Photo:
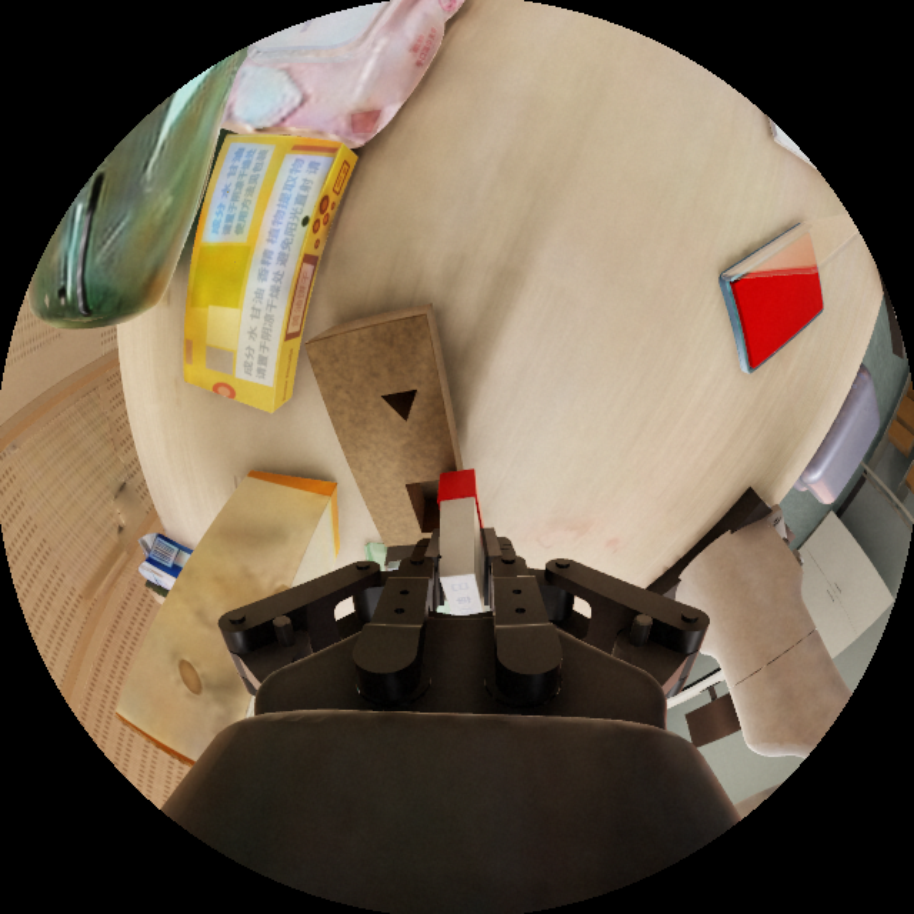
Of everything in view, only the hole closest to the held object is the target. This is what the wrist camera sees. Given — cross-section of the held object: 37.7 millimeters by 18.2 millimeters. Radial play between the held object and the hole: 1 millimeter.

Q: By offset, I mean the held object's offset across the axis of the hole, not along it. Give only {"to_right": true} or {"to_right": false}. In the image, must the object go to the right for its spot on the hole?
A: {"to_right": false}
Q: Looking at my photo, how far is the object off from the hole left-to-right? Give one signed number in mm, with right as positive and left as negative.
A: +18 mm
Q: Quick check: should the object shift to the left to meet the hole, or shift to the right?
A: It should shift to the left.
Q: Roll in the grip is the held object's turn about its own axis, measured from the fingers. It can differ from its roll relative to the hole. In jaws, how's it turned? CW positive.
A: -8°
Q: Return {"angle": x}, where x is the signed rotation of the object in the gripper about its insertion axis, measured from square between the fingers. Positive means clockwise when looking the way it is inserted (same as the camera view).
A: {"angle": -8}
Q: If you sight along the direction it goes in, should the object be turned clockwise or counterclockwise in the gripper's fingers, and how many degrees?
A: Clockwise, 8 degrees
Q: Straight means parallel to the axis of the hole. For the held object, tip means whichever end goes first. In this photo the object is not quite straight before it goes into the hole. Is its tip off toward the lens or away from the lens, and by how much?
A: Away from the lens, 4°
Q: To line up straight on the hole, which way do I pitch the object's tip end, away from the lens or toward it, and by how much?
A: Toward the lens, 4°
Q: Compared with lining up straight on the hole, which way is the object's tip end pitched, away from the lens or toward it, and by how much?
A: Away from the lens, 4°
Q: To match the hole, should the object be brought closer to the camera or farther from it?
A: Farther
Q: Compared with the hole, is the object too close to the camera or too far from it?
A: Too close
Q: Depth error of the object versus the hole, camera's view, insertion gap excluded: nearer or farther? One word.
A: nearer
